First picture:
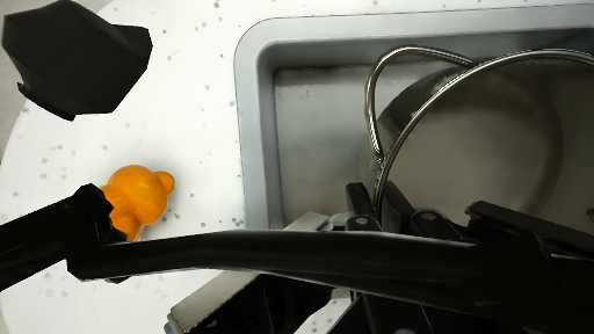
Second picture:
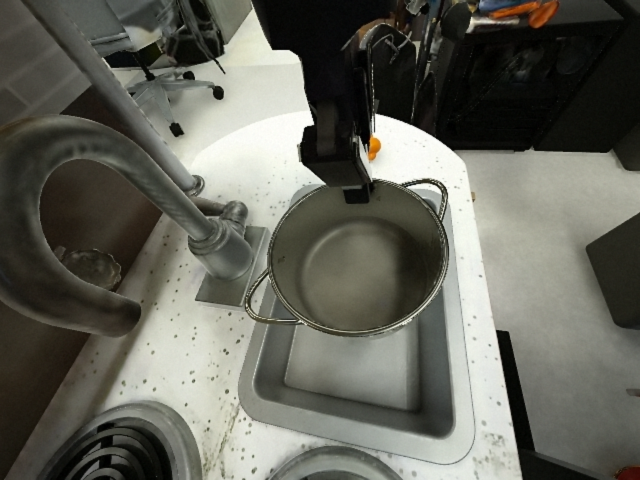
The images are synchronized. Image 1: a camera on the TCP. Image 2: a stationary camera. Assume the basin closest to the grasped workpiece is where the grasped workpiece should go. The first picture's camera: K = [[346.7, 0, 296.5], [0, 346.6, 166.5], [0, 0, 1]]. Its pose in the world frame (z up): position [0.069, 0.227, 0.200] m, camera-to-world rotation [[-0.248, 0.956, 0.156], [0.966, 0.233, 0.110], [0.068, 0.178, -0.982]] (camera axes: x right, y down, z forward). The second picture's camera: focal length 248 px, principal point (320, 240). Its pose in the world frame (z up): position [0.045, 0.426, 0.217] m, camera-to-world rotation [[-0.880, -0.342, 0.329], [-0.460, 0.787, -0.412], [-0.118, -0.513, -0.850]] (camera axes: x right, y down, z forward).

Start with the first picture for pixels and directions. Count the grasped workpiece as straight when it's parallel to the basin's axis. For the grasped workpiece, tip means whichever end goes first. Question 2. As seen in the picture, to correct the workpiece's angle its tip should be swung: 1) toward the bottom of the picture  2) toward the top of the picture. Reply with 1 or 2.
1

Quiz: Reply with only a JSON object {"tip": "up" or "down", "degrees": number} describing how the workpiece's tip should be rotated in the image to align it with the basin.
{"tip": "down", "degrees": 6}

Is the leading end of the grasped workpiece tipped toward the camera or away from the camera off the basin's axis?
Toward
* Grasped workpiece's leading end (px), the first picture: (450, 163)
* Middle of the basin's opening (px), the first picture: (435, 161)
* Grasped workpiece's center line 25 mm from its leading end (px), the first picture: (472, 176)
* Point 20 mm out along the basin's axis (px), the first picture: (451, 166)
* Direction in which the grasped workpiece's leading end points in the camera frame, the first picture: [-0.07, -0.29, 0.95]
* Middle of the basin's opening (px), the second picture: (358, 281)
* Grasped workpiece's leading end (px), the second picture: (359, 275)
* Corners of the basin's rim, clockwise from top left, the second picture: (303, 191), (436, 197), (456, 443), (248, 397)
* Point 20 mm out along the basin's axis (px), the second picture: (358, 273)
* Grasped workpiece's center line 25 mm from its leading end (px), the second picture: (356, 264)
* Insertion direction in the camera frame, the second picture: [0.12, 0.51, 0.85]
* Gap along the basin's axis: 16.5 mm
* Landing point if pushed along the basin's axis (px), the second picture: (359, 282)
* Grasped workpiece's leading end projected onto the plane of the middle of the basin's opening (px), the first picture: (437, 159)

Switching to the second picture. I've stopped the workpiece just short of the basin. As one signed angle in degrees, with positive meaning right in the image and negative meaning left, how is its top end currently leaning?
-7°

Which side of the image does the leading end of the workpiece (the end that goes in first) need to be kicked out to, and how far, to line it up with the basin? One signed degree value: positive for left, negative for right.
7°
